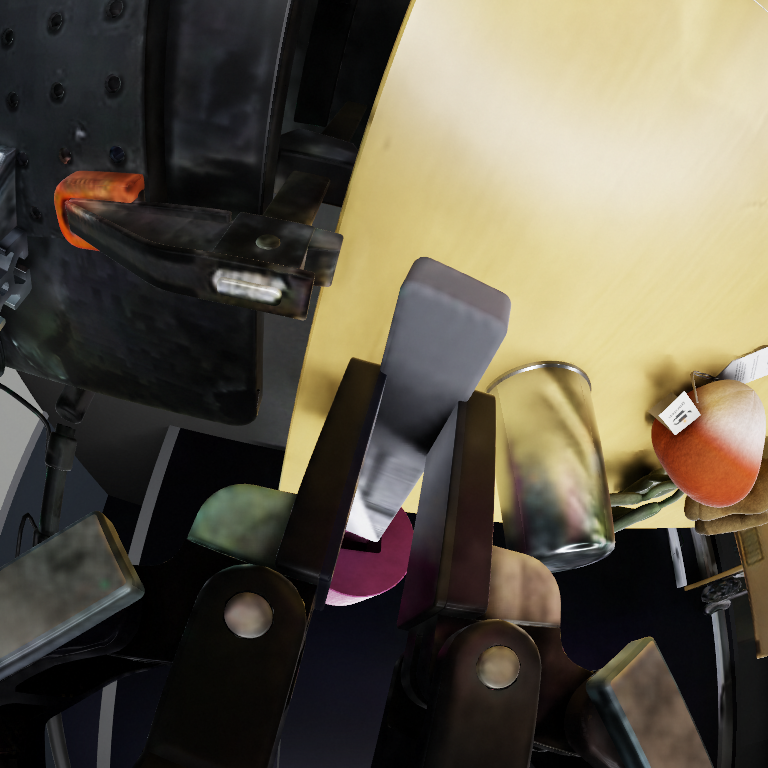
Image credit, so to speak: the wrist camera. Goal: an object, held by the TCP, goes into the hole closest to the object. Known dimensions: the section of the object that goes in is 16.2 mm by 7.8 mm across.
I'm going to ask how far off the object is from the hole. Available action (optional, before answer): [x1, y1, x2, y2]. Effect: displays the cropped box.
[270, 460, 420, 610]
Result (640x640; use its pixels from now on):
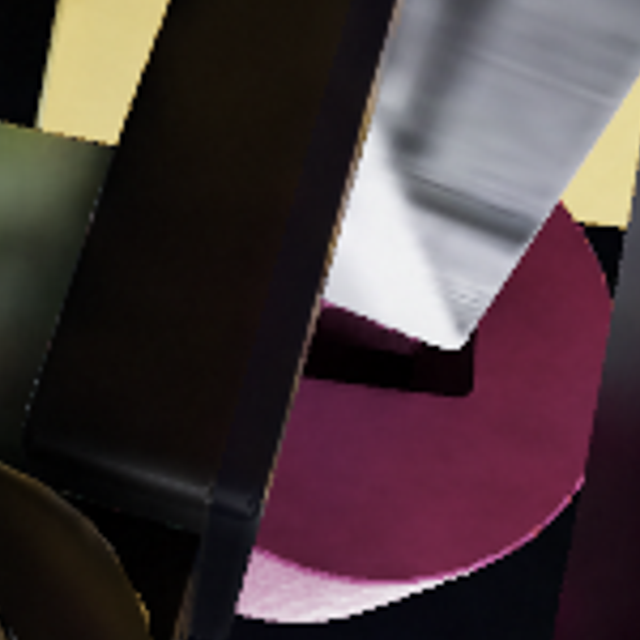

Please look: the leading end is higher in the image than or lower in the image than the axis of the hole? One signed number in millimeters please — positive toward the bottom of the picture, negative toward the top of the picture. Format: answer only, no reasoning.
-4

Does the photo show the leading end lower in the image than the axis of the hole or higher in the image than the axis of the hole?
Higher

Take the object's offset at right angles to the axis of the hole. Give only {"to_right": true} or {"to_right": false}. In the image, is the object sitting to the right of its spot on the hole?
{"to_right": true}

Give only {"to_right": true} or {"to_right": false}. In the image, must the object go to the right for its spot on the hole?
{"to_right": false}

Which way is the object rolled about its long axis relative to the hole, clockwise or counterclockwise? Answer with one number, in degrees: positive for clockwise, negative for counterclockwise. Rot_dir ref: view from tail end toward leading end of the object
16

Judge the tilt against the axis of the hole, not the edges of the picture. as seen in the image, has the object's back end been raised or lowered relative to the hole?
it's been lowered.

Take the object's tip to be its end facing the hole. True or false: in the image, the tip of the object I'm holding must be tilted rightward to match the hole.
False

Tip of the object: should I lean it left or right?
Left.
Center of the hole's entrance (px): (377, 333)
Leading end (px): (393, 289)
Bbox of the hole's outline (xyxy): [272, 264, 478, 399]
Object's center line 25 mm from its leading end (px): (427, 216)
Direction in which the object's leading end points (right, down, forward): [-0.16, 0.57, 0.80]
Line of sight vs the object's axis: 15°
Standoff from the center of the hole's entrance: 1 mm
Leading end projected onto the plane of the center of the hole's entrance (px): (390, 292)
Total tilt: 7°
